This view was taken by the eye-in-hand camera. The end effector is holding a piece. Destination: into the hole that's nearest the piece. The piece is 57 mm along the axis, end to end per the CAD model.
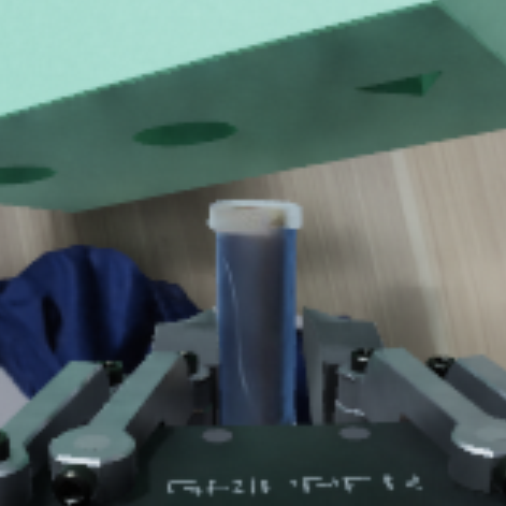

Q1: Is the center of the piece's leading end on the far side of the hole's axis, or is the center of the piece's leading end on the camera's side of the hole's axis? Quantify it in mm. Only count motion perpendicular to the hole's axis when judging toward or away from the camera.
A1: Hard to tell from this view: somewhere between 1 mm to the far side and 15 mm to the far side. I'd look again from closer, or from another side.
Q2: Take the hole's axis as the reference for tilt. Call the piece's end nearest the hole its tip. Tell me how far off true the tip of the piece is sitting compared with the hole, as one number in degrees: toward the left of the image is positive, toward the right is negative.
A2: -7°
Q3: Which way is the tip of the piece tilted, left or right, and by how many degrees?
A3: Right, 7 degrees
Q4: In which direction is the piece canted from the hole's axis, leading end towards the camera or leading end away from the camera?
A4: towards
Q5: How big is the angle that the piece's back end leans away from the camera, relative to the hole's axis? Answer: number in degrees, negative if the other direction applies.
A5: 12
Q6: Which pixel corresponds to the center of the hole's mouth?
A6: x=185, y=134
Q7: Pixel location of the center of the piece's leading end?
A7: x=254, y=203
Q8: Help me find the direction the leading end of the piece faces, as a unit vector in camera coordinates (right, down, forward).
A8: [0.01, -0.99, -0.11]
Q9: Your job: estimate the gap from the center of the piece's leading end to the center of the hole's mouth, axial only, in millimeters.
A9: 16
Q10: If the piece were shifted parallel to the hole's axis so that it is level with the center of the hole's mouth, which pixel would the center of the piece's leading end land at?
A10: x=247, y=132
